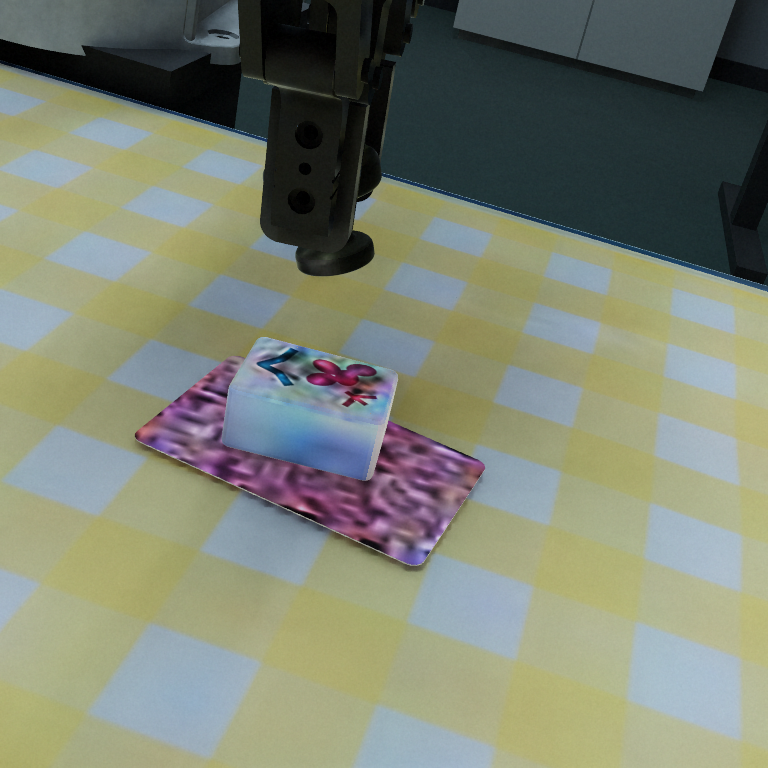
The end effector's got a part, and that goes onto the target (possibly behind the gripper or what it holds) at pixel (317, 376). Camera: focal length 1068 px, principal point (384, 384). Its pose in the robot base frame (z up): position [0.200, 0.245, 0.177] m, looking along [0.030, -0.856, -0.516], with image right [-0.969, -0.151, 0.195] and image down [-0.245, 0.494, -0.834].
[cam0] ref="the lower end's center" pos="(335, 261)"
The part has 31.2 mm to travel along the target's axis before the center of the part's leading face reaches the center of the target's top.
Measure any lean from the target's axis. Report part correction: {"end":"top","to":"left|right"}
{"end":"top","to":"right"}
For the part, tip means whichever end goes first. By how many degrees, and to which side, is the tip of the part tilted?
19° to the right
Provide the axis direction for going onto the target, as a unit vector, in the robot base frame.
[0.00, 0.00, -1.00]
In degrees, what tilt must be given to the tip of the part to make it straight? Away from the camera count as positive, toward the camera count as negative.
+2°
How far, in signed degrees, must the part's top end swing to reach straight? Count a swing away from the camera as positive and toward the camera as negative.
-2°
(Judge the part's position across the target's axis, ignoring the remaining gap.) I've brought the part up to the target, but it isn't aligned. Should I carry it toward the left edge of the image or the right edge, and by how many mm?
The right edge, 1.1 mm
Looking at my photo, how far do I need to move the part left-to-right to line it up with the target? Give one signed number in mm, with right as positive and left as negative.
+1.1 mm
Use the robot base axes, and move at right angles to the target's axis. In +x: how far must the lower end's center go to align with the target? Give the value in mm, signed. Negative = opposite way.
-2.0
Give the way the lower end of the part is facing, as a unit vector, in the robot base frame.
[-0.33, 0.00, -0.94]
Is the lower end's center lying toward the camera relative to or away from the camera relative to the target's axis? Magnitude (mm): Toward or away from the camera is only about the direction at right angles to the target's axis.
Away, 8.5 mm
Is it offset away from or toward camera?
Away
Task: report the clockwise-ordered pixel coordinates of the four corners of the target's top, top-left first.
(257, 332), (400, 368), (384, 424), (228, 384)
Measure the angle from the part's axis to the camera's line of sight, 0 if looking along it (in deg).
68 degrees
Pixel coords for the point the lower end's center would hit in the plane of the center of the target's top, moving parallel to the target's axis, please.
(316, 360)
